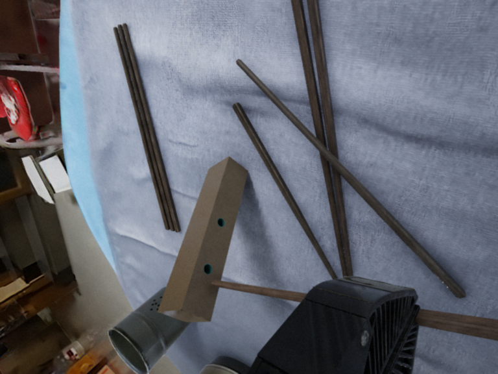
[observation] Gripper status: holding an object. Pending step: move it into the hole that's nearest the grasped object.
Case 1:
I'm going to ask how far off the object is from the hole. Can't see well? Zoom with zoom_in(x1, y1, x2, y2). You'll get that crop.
zoom_in(170, 250, 270, 350)
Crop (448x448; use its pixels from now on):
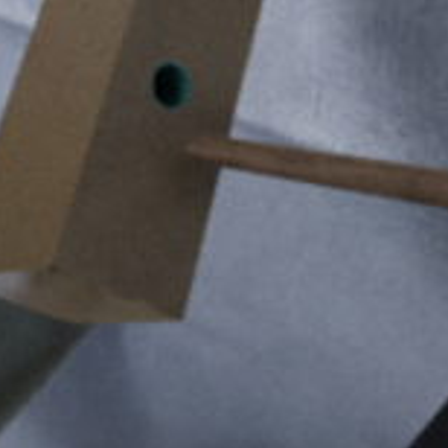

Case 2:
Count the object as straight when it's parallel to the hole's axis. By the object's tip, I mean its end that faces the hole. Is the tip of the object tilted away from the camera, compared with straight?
No

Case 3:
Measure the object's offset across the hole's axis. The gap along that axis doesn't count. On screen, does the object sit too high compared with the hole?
No

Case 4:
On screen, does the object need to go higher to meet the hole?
Yes
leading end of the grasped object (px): (192, 147)
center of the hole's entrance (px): (170, 85)
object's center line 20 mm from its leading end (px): (282, 162)
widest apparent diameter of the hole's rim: 44 px
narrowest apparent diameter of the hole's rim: 34 px
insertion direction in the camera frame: [-0.68, 0.32, 0.66]
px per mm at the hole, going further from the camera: 4.9
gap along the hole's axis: 3.9 mm
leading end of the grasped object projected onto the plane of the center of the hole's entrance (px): (178, 149)
